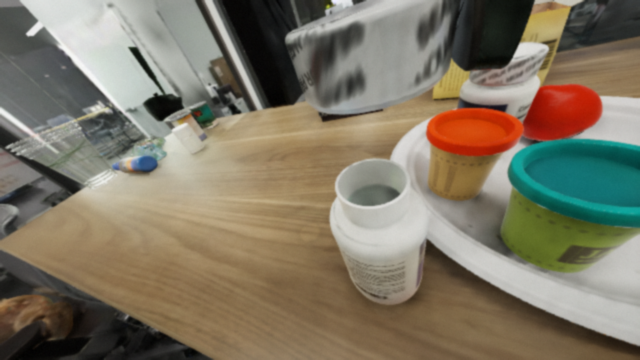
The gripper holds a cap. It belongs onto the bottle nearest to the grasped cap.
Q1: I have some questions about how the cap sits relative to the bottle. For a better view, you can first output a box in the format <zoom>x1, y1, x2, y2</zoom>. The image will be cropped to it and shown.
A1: <zoom>270, 0, 570, 300</zoom>
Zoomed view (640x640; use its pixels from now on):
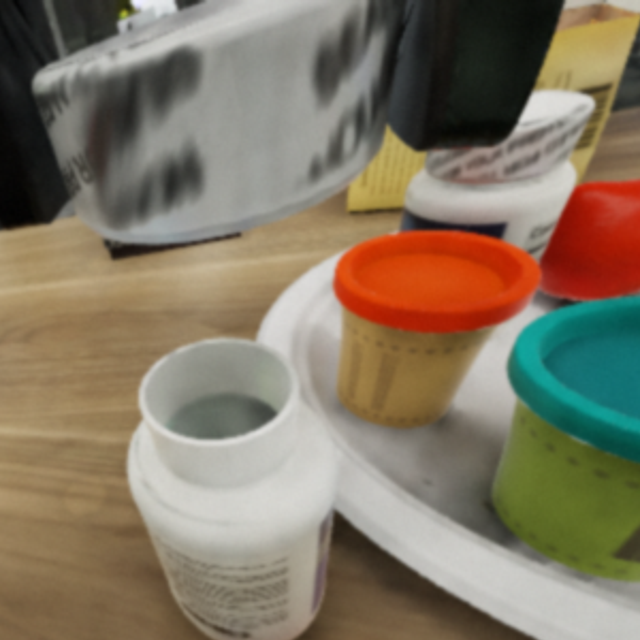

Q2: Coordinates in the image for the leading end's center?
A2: [213, 180]

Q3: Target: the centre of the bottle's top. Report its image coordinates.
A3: [214, 384]

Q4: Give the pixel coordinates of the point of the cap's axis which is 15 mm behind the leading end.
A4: [199, 41]

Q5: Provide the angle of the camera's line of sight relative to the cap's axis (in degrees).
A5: 72 deg

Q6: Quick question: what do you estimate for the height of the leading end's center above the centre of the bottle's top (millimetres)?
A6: 37.8 mm

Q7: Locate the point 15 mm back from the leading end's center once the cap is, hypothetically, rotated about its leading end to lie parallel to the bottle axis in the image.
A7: [199, 41]

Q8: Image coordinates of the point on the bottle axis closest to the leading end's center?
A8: [184, 185]

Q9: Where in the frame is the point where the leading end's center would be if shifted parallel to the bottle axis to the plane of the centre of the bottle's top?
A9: [235, 384]

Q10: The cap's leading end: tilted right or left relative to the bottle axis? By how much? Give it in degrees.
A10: 0 deg

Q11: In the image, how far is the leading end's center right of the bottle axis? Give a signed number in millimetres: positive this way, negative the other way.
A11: 4.0

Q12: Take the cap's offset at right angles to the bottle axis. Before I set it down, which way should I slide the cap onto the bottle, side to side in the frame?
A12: Left

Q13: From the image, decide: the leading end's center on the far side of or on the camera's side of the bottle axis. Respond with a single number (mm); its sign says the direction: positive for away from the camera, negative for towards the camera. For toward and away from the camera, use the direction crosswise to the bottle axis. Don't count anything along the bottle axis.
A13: -0.8

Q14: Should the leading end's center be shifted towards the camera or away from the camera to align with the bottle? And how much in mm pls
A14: Away, 0.8 mm

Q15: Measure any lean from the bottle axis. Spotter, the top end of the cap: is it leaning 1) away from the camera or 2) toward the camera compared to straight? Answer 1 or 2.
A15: 2

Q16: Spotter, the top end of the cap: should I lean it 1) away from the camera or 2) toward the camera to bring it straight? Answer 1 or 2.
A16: 1
